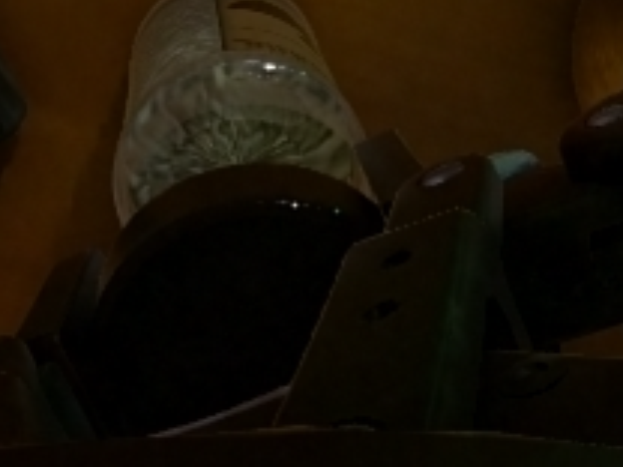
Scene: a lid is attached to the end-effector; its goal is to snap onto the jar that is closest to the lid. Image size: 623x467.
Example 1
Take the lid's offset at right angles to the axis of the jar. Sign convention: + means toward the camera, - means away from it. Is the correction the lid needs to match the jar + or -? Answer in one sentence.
The correction is +.
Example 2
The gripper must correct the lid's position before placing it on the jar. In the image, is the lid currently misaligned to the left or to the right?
To the left
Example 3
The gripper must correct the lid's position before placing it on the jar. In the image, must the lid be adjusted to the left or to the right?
To the right
